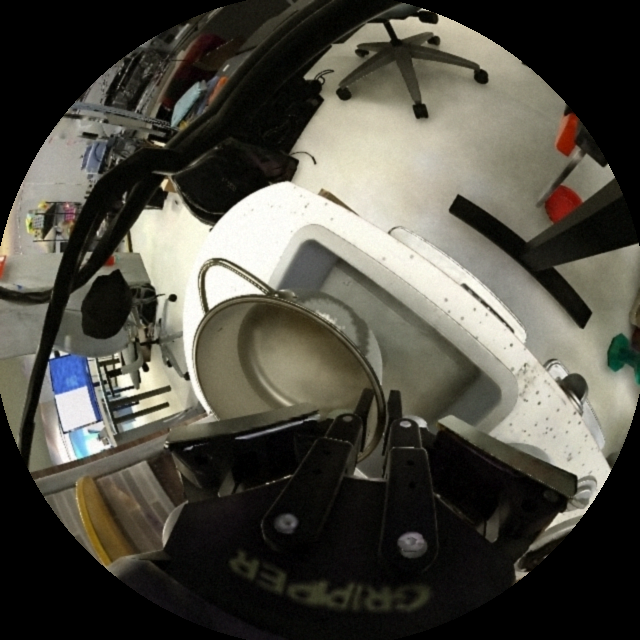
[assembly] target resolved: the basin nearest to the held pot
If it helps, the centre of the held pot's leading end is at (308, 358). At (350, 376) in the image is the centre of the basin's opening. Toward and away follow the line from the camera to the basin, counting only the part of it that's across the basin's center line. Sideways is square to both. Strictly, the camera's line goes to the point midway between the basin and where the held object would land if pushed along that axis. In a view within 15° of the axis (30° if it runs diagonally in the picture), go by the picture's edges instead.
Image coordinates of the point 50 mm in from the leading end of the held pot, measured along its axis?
(279, 394)
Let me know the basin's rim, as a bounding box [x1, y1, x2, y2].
[244, 233, 509, 491]
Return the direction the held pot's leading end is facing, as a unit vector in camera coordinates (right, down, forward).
[0.32, -0.31, 0.90]
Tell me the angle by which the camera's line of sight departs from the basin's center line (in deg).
31°
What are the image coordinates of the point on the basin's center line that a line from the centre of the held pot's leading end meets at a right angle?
(334, 389)
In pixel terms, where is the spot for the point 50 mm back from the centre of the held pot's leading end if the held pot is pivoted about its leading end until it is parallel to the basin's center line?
(264, 377)
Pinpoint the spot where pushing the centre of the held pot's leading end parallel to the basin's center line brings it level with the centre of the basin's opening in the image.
(327, 350)
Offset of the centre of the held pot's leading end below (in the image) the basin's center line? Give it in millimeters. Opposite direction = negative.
-31.1
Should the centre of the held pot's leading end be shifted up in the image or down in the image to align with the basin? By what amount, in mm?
down, 31.1 mm
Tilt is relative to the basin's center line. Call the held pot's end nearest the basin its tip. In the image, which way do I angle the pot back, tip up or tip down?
Tip down
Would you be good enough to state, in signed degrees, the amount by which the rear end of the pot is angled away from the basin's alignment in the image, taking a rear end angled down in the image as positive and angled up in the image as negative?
+16°
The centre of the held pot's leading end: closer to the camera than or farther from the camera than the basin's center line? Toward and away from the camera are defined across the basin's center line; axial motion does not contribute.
farther
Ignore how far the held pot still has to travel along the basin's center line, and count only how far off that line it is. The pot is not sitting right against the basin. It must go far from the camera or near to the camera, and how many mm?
Near to the camera, by 6.4 mm.
